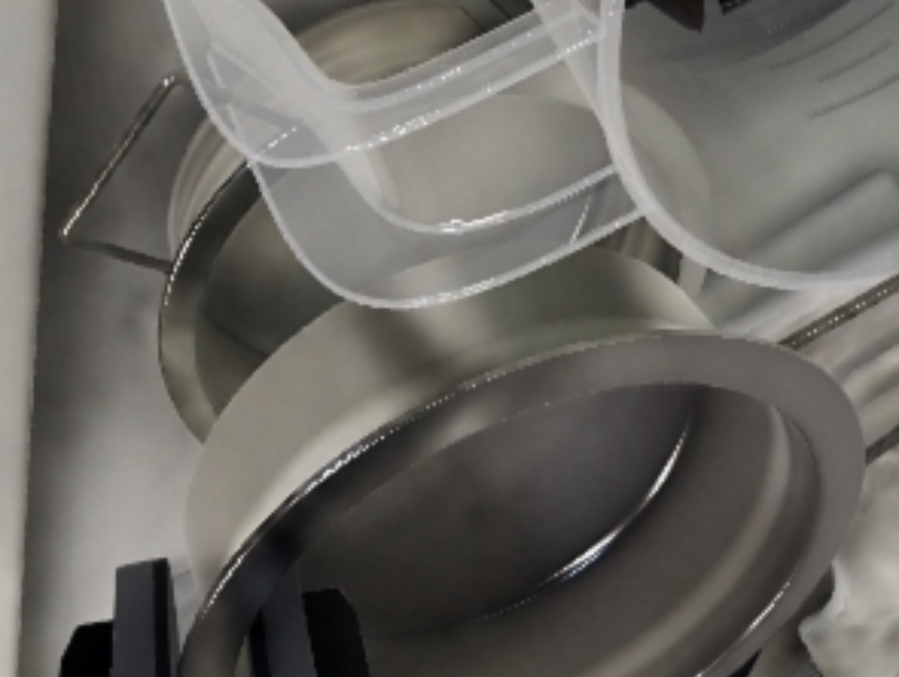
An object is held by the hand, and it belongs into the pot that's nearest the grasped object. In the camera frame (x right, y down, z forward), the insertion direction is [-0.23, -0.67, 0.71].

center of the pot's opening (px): [445, 317]
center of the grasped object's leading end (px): [454, 464]
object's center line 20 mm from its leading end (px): [508, 564]
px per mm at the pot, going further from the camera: 4.1
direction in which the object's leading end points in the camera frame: [-0.31, -0.63, 0.72]
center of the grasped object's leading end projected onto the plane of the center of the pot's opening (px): [400, 332]
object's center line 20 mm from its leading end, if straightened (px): [497, 570]
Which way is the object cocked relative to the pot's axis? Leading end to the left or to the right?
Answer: left
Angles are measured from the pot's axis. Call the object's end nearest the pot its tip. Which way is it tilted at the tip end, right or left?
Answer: left
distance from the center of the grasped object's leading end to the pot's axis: 8.2 mm
